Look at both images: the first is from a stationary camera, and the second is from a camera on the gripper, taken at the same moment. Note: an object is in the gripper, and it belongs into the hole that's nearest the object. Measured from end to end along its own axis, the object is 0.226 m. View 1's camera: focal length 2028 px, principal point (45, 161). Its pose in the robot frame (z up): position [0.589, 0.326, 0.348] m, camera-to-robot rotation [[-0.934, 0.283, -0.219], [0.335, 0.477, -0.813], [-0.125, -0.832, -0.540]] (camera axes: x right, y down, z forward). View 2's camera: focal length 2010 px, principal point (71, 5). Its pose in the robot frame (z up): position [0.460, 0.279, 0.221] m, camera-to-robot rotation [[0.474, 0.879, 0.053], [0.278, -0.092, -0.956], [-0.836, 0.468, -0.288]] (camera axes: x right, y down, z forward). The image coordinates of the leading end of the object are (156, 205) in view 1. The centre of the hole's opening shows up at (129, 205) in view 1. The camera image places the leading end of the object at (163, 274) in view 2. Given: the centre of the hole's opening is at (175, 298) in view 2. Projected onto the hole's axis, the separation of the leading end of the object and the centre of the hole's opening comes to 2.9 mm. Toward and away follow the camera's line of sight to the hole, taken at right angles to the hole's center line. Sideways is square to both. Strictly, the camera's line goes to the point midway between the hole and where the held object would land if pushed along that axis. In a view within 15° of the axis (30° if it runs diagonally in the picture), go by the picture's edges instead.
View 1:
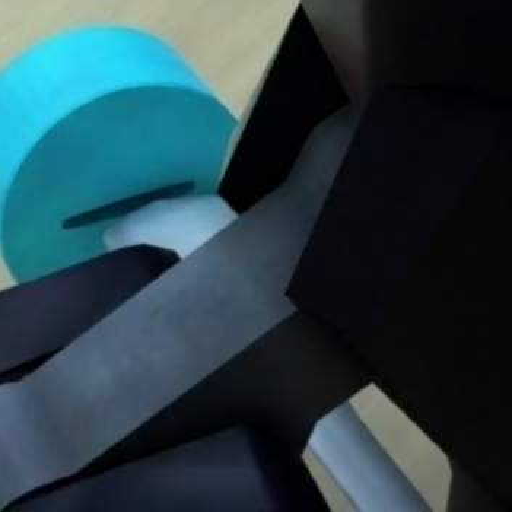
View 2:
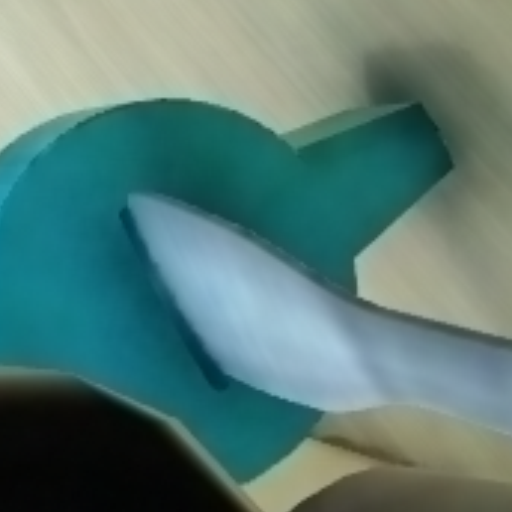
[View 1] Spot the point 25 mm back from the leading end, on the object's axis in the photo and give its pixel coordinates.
(211, 283)

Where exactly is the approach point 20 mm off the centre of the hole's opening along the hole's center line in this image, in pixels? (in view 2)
(239, 308)

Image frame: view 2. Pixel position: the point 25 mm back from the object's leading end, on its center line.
(243, 298)

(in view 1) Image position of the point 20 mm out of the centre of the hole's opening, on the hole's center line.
(177, 269)

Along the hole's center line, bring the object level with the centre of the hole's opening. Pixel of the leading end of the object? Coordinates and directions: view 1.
(149, 196)

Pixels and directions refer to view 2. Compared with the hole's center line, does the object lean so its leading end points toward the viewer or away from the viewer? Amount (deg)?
0°

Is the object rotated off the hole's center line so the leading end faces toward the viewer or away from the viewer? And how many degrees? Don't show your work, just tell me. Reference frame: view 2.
0°

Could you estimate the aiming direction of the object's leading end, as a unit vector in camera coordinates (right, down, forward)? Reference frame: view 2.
[-0.27, 0.04, 0.96]

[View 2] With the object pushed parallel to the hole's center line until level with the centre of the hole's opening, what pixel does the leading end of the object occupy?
(155, 273)

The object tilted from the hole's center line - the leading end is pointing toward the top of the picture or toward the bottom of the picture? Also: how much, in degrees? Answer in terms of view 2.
3° up

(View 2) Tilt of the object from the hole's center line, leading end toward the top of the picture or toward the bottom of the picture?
Up

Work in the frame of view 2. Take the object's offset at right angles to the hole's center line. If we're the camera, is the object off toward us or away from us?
toward us

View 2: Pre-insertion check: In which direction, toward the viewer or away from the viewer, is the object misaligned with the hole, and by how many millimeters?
Toward the viewer, 2.6 mm
